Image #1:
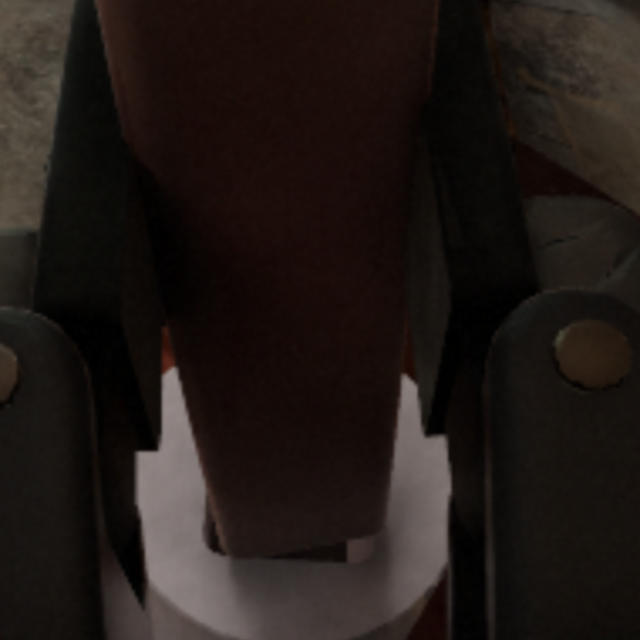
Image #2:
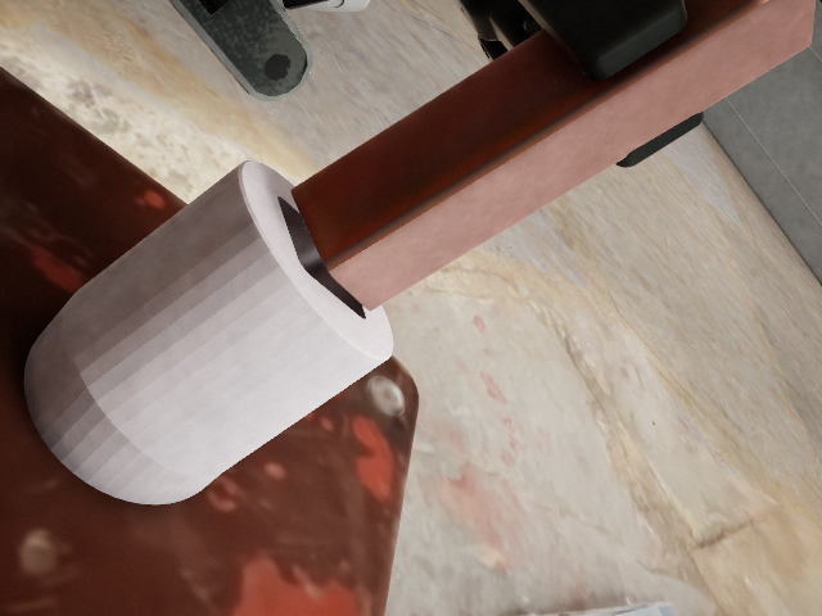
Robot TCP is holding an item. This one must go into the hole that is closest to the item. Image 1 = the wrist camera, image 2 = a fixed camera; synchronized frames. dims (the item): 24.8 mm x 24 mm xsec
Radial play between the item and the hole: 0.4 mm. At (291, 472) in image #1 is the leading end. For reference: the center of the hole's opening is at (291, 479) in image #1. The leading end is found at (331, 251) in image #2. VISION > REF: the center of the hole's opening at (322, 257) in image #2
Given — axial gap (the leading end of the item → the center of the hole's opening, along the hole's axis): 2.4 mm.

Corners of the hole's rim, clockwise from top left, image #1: (214, 398), (374, 409), (374, 564), (201, 553)
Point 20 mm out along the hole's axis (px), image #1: (301, 416)
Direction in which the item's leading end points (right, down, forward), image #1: [0.00, 0.61, 0.79]
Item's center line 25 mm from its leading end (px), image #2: (428, 191)
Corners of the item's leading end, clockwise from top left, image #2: (286, 185), (334, 233), (373, 315), (327, 273)
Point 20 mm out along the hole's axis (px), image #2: (395, 204)
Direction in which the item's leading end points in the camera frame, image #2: [-0.85, 0.51, 0.13]
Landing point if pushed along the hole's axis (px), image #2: (322, 258)
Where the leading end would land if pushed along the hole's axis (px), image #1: (290, 479)

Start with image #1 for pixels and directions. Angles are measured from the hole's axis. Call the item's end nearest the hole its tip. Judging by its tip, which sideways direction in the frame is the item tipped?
Right

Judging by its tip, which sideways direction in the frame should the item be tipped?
Left

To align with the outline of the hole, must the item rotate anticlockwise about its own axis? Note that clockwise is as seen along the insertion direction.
No

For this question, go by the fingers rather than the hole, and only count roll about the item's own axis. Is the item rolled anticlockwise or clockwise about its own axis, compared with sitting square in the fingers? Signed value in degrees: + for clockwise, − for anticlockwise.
-8.3

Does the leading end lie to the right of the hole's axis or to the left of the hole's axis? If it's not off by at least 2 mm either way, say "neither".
neither

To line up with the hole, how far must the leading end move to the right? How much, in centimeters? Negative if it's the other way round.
0.01

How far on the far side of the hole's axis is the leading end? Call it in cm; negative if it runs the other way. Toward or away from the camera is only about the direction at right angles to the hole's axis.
0.00

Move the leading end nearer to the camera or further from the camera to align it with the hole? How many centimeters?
0.00 cm

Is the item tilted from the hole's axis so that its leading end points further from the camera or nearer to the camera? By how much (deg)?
Further, 0.8°
